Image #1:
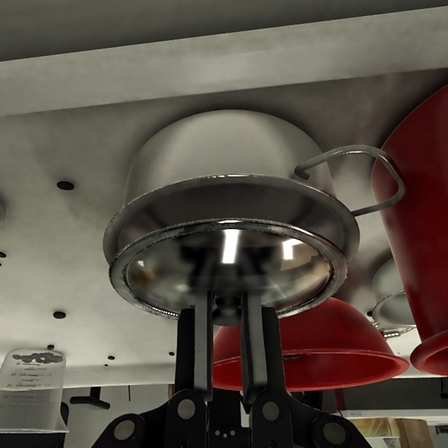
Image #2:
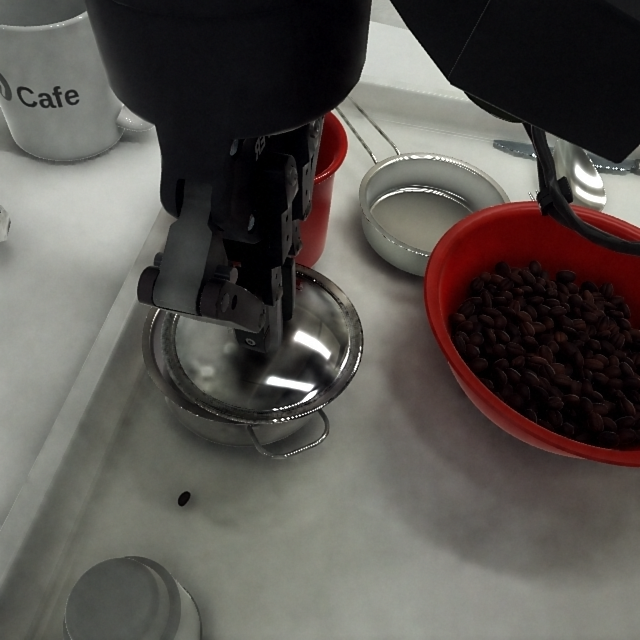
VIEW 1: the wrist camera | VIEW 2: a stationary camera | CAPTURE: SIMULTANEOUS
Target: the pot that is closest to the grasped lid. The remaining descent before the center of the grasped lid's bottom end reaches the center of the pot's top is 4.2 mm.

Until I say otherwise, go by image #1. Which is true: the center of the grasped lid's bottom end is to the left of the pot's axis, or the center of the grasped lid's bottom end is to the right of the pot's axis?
left

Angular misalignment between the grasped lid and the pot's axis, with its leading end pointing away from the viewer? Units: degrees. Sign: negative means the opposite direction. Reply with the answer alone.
-1

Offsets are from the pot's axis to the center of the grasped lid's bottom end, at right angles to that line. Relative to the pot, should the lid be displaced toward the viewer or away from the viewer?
Toward the viewer

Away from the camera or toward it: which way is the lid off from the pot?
away
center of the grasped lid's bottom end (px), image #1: (227, 282)
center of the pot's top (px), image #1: (230, 262)
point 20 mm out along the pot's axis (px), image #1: (231, 309)
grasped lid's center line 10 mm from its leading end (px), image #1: (227, 304)
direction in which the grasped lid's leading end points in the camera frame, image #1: [-0.01, -0.87, 0.49]
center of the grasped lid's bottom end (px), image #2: (263, 334)
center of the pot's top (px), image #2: (245, 333)
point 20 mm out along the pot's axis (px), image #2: (245, 307)
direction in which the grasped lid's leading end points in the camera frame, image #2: [-0.10, 0.60, 0.80]
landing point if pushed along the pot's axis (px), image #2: (263, 340)
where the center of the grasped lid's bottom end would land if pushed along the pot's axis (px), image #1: (226, 273)

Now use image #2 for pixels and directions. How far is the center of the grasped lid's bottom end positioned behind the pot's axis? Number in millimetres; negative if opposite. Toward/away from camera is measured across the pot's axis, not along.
-4.2

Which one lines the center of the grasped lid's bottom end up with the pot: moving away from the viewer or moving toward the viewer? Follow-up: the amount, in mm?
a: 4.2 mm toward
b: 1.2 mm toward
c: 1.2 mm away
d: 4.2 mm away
d
